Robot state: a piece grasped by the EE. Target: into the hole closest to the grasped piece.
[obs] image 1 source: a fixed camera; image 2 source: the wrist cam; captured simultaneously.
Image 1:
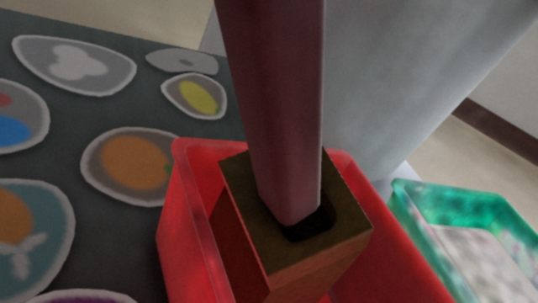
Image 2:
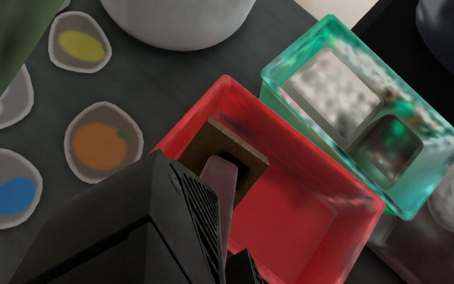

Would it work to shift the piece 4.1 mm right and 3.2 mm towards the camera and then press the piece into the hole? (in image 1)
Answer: Not yet. Twist the piece 10° clockwise, as seen from its rear end. Then make that move, and push it straight in.
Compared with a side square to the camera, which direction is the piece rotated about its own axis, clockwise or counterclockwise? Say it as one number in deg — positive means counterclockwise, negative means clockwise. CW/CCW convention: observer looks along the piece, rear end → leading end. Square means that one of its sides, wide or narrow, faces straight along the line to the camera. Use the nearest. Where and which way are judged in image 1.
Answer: +29
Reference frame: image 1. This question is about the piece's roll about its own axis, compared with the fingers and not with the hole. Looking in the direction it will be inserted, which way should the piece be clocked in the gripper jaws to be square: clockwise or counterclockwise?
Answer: Clockwise
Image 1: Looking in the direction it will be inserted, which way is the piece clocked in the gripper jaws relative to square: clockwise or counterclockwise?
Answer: Counterclockwise
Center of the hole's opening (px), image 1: (300,205)
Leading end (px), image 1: (288,196)
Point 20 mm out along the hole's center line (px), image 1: (300,176)
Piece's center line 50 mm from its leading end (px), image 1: (277,98)
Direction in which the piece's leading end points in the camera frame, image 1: [0.09, 0.57, 0.82]
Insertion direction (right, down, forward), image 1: [0.06, 0.54, 0.84]
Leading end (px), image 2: (220,171)
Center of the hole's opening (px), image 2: (228,172)
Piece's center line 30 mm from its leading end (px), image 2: (215,187)
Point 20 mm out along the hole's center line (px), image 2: (227,183)
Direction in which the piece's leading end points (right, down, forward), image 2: [0.07, -0.22, 0.97]
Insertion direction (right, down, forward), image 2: [0.03, -0.22, 0.97]
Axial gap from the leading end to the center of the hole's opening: 0.5 mm
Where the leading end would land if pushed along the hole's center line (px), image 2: (220,170)
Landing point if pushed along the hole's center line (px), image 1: (288,196)
